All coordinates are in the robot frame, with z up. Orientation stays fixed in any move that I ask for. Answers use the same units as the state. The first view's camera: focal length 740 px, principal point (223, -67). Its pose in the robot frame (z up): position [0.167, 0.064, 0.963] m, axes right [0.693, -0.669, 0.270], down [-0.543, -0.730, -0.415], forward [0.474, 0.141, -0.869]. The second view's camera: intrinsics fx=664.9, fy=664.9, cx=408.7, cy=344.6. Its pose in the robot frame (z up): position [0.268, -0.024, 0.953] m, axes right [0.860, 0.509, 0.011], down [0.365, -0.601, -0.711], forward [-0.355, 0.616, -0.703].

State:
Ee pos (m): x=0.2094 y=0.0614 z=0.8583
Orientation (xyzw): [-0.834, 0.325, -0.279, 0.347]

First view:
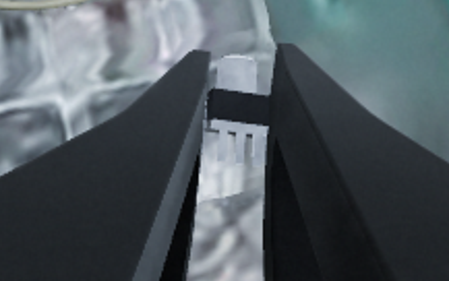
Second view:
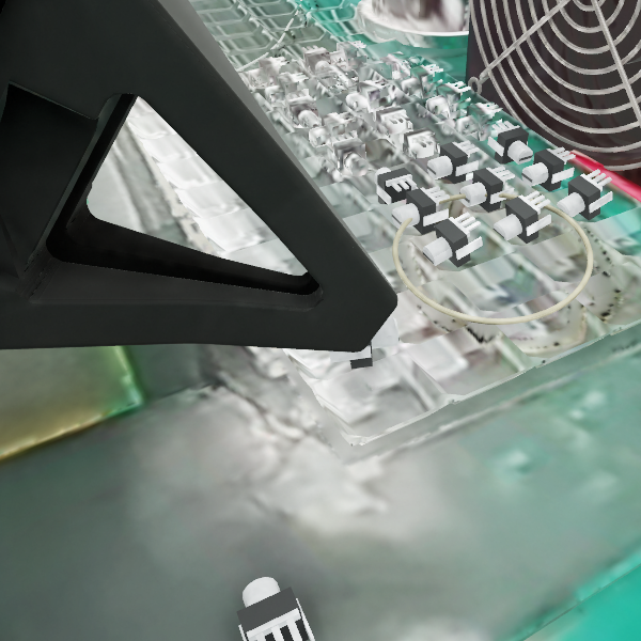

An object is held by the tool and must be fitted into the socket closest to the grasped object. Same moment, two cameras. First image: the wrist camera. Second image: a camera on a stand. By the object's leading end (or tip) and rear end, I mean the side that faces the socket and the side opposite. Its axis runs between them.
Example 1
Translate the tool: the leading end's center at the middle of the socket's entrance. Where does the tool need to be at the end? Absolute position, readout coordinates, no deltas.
x=0.2155 y=0.0601 z=0.8489
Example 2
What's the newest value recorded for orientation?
[-0.834, 0.325, -0.279, 0.347]
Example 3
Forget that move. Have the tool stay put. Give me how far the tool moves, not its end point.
x=0.0000 y=0.0000 z=0.0000
